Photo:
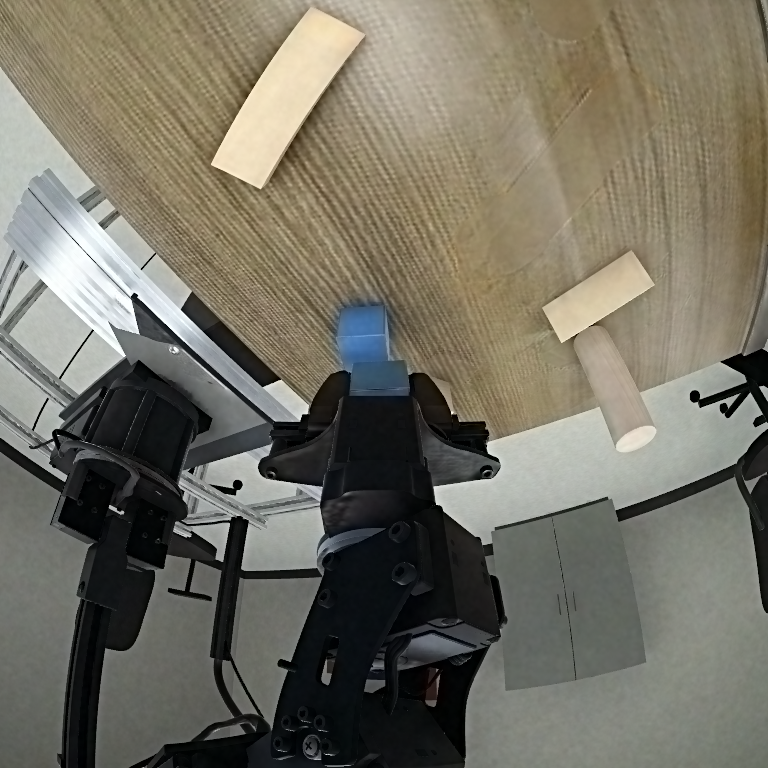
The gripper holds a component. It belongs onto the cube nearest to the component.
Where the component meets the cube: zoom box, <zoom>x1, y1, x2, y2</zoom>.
<zoom>280, 270, 420, 410</zoom>
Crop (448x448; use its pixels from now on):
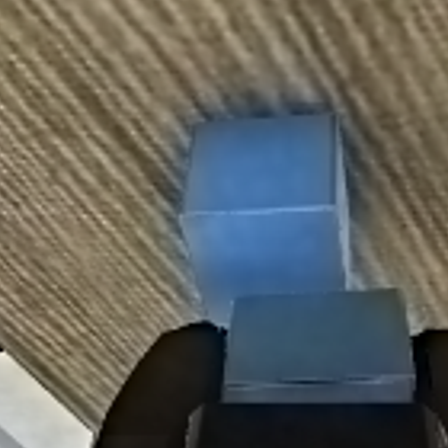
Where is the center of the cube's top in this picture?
(267, 270)
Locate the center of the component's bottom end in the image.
(321, 362)
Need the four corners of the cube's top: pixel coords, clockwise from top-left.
(177, 216), (338, 204), (351, 320), (204, 329)
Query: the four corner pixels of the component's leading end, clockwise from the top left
(230, 293), (403, 286), (405, 427), (244, 434)
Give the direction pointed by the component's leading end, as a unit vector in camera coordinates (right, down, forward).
[-0.01, -0.51, 0.86]
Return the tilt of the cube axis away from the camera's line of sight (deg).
44.3°
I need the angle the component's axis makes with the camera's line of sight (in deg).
30.8°
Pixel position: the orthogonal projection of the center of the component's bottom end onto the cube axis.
(262, 360)
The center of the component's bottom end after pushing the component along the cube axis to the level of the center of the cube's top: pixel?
(322, 272)
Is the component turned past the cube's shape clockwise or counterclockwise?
clockwise
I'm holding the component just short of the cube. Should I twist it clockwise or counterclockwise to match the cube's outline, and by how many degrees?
Counterclockwise, 2.8 degrees.
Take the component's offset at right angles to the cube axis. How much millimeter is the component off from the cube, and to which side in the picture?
11 mm to the right
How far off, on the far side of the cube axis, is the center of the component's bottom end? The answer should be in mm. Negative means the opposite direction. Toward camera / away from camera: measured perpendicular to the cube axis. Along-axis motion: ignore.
0
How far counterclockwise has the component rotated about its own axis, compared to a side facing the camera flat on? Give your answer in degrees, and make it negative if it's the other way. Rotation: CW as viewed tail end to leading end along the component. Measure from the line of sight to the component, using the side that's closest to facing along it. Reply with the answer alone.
2.8
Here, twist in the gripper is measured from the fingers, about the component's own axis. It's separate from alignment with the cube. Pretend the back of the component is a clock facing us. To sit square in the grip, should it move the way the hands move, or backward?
It should move the way the hands move, 2.6°.
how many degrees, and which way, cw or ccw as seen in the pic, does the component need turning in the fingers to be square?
2.6° cw
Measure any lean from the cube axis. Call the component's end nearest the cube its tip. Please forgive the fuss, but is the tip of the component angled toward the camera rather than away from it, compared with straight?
No
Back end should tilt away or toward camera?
away
